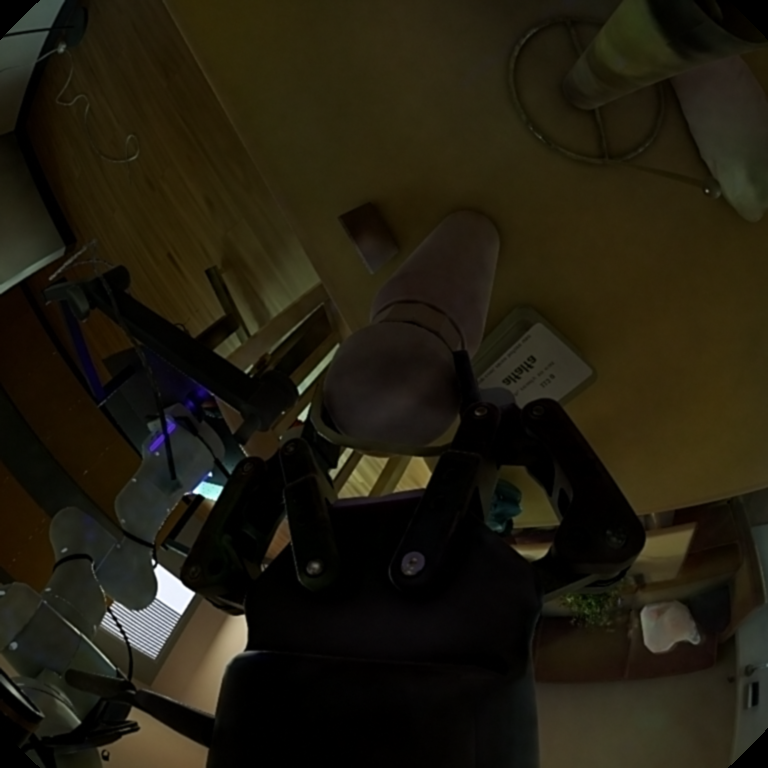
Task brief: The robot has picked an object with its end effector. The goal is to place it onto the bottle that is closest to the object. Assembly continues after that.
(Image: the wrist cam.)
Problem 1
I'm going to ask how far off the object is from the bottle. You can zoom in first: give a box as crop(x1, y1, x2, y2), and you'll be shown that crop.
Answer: crop(210, 240, 490, 520)
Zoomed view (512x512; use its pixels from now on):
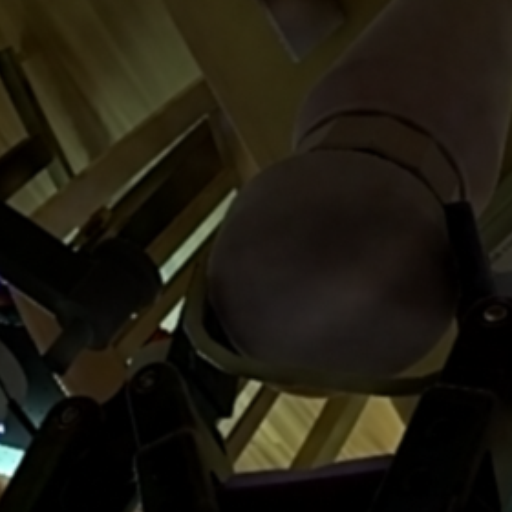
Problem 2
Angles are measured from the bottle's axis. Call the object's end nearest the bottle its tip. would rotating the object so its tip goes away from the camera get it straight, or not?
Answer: no
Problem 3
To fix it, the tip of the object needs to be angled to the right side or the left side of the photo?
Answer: It needs to be angled to the right side.
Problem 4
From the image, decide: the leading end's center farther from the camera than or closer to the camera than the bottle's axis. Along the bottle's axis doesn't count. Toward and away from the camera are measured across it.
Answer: closer
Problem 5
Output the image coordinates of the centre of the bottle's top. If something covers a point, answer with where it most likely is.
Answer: (358, 225)
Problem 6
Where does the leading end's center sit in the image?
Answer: (335, 256)
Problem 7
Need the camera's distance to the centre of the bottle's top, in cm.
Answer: 18.2 cm
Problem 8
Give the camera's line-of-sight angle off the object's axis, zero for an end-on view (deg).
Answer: 34°
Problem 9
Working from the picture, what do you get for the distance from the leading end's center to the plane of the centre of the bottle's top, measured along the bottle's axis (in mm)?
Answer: 20.4 mm
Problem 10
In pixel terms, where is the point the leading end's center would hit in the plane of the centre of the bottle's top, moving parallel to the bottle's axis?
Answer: (358, 212)
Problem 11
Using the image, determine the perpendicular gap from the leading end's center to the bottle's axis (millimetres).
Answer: 4.5 mm
